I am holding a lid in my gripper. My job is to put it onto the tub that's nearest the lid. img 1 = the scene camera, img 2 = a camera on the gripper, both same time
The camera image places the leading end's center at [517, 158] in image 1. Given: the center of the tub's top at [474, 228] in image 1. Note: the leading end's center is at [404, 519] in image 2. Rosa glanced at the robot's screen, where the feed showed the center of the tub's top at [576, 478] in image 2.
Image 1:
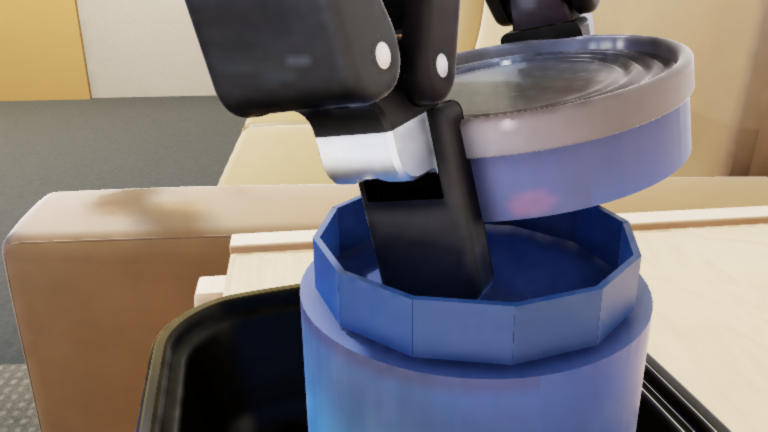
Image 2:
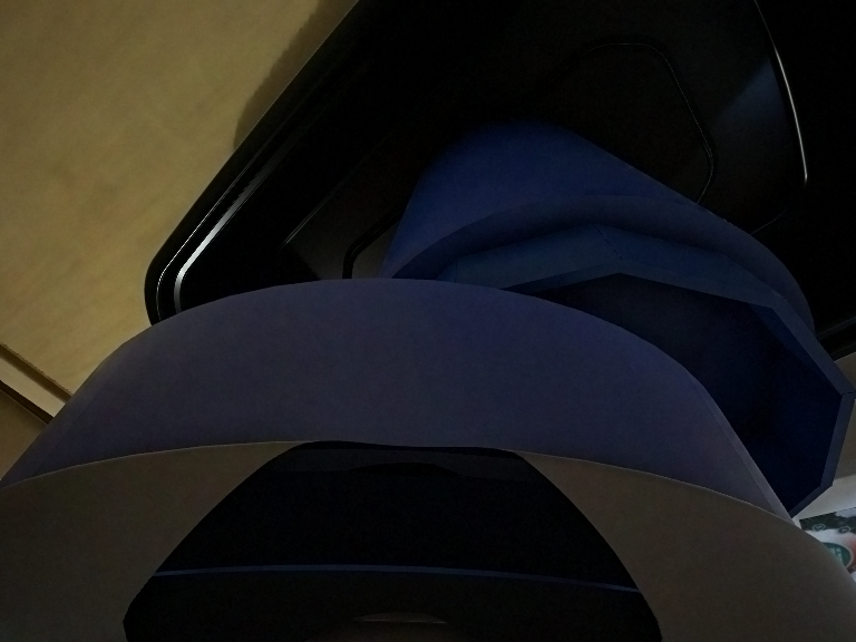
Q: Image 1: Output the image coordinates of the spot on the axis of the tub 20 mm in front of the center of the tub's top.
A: [478, 135]
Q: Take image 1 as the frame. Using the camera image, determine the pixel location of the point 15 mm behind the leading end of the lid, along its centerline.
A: [510, 94]
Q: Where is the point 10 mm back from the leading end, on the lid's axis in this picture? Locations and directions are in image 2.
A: [399, 615]
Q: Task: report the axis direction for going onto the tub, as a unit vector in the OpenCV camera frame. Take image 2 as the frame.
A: [0.08, -0.52, 0.85]
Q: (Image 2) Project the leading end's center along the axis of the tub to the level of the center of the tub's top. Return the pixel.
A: [412, 462]
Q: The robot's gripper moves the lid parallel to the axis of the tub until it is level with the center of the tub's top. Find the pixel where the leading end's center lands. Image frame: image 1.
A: [515, 194]
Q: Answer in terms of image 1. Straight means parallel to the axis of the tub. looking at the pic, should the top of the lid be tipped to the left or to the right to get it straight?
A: right
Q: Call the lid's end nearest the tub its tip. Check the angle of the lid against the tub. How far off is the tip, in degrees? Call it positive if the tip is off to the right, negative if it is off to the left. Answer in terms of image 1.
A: +10°
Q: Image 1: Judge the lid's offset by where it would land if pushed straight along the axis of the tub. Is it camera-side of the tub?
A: No.
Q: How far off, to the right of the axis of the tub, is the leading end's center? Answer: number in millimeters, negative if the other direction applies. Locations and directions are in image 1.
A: 8.4
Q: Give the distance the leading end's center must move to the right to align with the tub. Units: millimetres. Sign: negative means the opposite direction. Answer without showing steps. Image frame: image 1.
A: -8.4
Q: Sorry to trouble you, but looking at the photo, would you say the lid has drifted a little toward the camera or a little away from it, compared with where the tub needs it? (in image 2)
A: toward
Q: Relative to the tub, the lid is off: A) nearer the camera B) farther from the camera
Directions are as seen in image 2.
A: A
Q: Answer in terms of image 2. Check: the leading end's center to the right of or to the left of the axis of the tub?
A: Left
